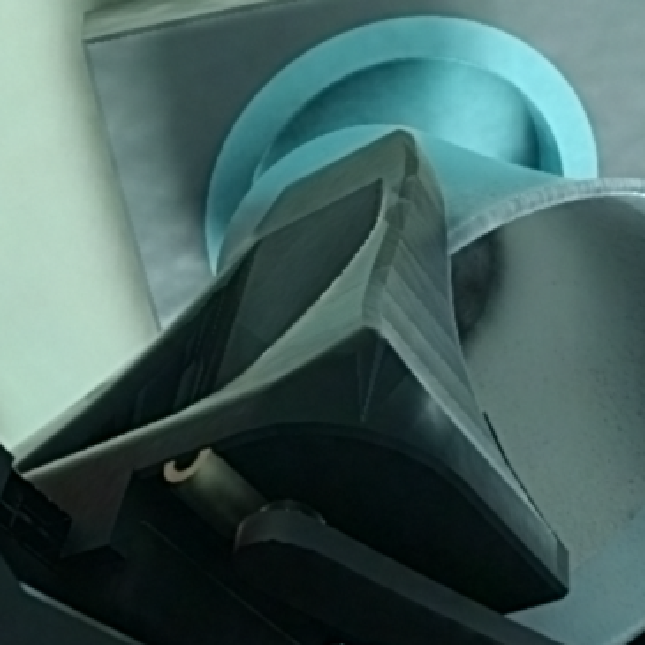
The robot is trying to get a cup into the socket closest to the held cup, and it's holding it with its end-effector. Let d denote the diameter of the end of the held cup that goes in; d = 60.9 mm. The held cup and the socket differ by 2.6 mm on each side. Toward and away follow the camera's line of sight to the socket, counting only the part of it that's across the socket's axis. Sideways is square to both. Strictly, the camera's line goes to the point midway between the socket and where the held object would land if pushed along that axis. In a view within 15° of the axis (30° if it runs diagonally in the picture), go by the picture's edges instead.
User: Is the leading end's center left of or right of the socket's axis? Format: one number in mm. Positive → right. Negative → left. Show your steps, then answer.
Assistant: Leading end at (360, 272), socket at (410, 214)
Gap along the axis ≈ 7.4 mm
Pushed straight in, it lands at (352, 254)
Its miss has a component of 70.4 px left
Scale that way ≈ 5.01 px/mm
Offset = 70.4 / 5.01 = 14.1 mm
Answer: -14.1
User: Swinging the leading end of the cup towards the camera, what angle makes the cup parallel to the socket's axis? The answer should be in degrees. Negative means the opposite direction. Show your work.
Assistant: If it were straight, the cup would be seen about 33° from end-on
It's seen about 29° from end-on
Its back end leans 33 - 29 = 4° closer to the camera, so its leading end points farther from the camera
Answer: 4
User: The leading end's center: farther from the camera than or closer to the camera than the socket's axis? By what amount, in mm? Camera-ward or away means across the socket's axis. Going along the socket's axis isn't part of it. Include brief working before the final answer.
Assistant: Leading end at (360, 272), socket at (410, 214)
Gap along the axis ≈ 7.4 mm
Pushed straight in, it lands at (352, 254)
Its miss has a component of 7.7 px farther from the camera
Scale that way ≈ 4.29 px/mm
Offset = 7.7 / 4.29 = 1.8 mm
Answer: 1.8 mm farther
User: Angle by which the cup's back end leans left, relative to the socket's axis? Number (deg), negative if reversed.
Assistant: -11
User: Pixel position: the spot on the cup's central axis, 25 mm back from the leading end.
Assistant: (411, 320)
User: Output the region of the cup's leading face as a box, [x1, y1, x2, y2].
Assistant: [217, 128, 492, 406]
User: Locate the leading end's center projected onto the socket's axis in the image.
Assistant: (421, 231)
